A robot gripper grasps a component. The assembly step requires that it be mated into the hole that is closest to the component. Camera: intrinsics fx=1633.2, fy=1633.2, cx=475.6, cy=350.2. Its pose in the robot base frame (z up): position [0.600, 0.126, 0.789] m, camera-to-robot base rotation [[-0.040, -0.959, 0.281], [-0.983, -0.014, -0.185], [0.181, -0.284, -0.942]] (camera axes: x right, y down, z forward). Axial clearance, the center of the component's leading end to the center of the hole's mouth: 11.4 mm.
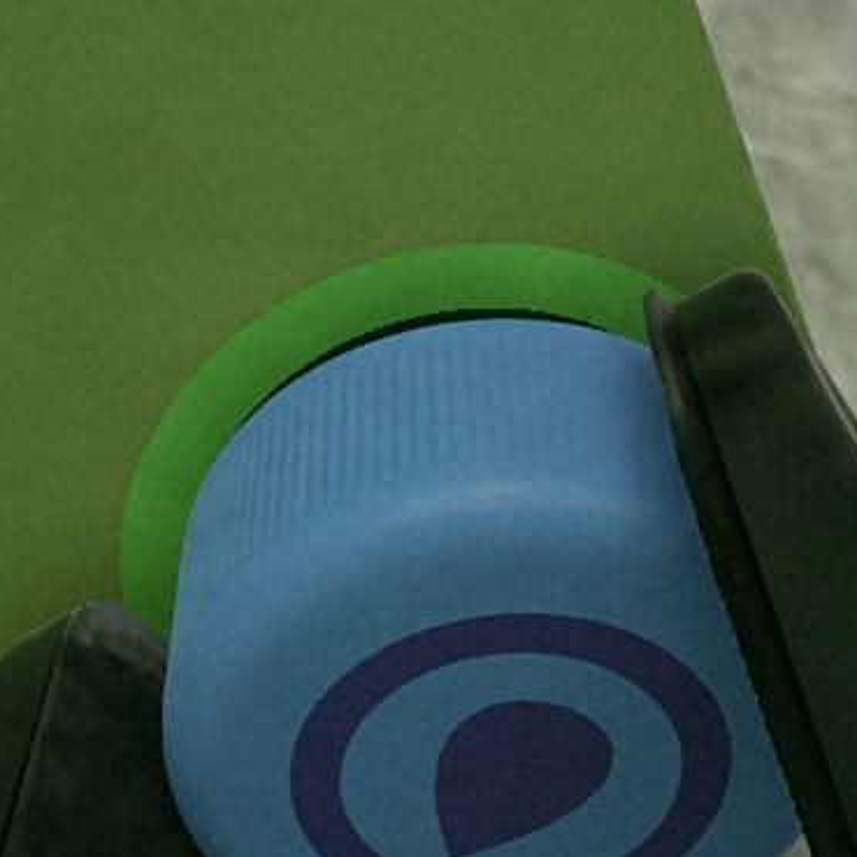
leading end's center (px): (492, 580)
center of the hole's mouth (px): (469, 554)
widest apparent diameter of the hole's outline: 554 px
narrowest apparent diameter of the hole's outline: 446 px
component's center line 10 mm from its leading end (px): (505, 716)
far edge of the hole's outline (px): (524, 753)
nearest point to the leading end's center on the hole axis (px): (501, 673)
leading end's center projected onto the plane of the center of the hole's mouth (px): (461, 467)
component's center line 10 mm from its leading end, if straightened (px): (527, 703)

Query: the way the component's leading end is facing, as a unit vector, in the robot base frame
[0.76, -0.09, -0.65]

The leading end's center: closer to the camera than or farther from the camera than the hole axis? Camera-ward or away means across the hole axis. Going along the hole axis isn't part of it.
closer

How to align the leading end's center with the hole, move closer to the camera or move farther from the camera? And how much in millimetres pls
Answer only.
farther, 6 mm

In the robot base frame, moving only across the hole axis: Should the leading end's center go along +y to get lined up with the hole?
no

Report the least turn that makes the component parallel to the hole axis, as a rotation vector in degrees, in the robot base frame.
[4, 5, 4]

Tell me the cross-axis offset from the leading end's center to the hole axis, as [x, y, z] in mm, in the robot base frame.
[-4.5, -1.1, -4.5]

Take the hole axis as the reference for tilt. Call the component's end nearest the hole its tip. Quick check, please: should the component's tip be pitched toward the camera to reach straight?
No
